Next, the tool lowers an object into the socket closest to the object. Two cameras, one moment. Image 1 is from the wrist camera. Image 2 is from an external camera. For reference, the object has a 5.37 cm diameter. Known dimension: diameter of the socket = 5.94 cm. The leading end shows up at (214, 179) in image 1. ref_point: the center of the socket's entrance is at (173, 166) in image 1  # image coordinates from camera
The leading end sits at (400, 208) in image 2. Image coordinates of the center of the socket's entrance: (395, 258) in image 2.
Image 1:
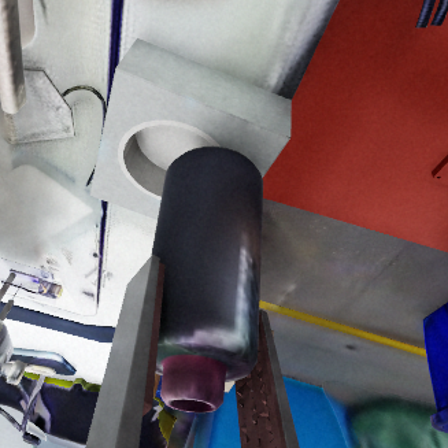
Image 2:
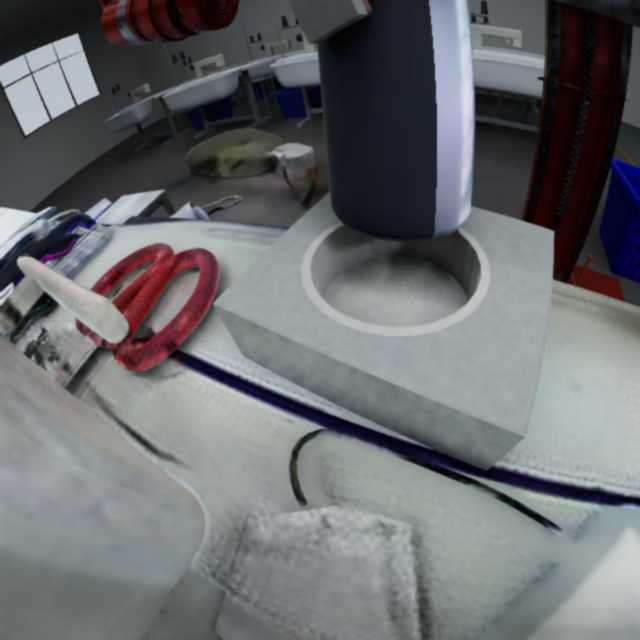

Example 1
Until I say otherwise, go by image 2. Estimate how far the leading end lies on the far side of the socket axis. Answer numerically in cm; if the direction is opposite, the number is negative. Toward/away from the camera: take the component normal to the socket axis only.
+2.5
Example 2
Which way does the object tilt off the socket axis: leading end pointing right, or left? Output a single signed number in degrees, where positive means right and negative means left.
-1
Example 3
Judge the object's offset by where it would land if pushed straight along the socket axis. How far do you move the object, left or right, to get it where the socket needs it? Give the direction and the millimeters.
2 mm left
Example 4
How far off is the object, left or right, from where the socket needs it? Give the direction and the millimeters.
2 mm right
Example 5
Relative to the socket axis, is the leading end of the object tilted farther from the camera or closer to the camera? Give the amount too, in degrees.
closer, 5°
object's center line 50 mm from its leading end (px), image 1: (206, 259)
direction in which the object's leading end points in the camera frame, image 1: [0.10, -0.67, 0.74]
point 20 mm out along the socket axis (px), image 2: (394, 208)
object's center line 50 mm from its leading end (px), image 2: (397, 79)
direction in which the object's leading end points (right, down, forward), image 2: [0.13, 0.70, 0.70]
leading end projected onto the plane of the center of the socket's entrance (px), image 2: (401, 220)
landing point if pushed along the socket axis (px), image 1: (215, 173)
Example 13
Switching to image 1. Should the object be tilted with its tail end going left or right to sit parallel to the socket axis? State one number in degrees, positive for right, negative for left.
-5
